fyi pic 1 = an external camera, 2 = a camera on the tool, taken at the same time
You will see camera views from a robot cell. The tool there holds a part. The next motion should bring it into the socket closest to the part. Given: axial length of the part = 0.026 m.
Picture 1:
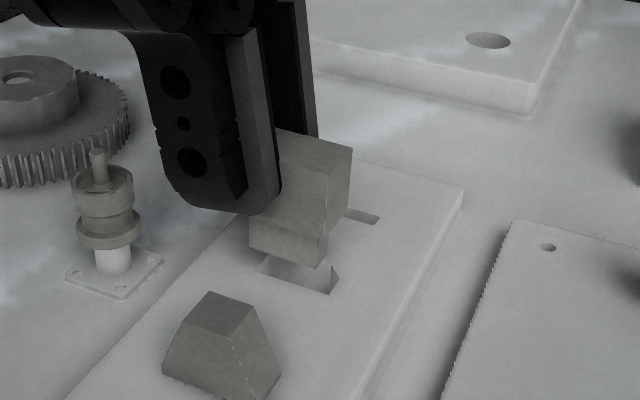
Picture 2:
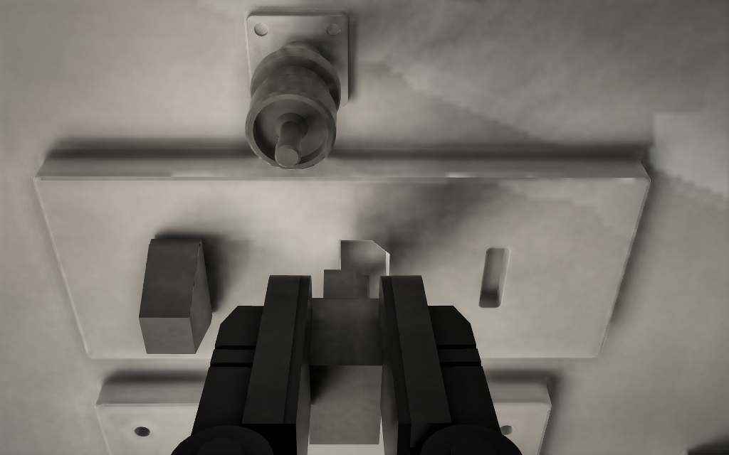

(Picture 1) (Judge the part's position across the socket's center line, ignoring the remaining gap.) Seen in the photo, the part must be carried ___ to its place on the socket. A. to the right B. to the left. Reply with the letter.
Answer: A

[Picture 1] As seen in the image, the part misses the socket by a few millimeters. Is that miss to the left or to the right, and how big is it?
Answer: To the left, 2.6 mm

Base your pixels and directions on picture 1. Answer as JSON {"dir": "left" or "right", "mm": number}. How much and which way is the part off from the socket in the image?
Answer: {"dir": "left", "mm": 2.6}

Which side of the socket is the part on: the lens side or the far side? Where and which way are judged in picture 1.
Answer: the lens side
